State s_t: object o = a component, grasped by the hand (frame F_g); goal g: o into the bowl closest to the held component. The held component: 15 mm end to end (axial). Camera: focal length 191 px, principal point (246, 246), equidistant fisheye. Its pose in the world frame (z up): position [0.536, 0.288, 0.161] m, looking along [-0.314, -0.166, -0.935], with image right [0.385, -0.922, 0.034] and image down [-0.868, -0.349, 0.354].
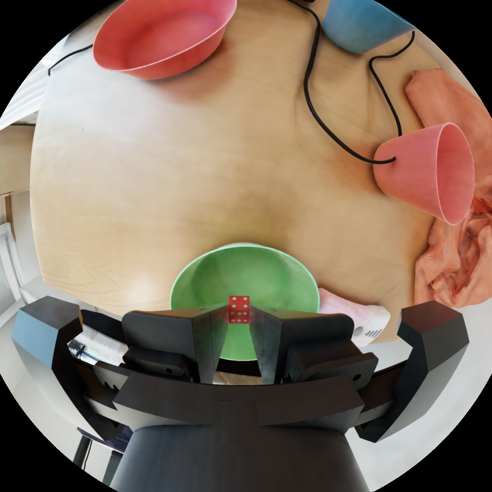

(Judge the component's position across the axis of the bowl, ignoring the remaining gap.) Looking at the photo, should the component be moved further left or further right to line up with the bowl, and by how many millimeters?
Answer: Further right, 4.4 mm
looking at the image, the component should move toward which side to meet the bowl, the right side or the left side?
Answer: the right side
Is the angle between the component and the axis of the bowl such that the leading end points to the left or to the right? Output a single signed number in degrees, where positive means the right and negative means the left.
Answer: 1
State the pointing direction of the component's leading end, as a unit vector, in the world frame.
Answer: [0.10, 0.02, -1.00]
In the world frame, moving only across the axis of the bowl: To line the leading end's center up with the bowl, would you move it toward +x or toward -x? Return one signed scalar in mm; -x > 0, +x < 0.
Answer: 12.7
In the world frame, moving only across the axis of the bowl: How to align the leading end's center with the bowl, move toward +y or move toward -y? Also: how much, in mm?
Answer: 10.3 mm -y
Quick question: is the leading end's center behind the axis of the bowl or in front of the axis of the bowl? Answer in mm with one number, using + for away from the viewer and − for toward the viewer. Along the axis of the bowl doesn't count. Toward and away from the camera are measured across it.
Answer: -15.7
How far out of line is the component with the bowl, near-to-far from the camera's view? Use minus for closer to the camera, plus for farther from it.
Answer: -15.7 mm
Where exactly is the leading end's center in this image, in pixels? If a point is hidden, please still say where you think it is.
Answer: (238, 302)
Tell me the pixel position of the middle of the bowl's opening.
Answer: (245, 316)
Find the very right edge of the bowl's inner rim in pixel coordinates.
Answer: (316, 311)
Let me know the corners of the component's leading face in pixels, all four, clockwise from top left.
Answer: (228, 295), (249, 295), (248, 309), (229, 309)
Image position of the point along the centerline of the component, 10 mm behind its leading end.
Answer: (238, 312)
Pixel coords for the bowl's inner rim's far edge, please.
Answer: (246, 359)
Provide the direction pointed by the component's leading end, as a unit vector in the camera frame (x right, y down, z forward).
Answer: [-0.02, -0.44, 0.90]
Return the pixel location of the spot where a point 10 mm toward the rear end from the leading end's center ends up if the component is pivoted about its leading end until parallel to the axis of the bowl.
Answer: (239, 311)
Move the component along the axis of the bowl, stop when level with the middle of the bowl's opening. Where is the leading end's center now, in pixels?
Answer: (238, 301)
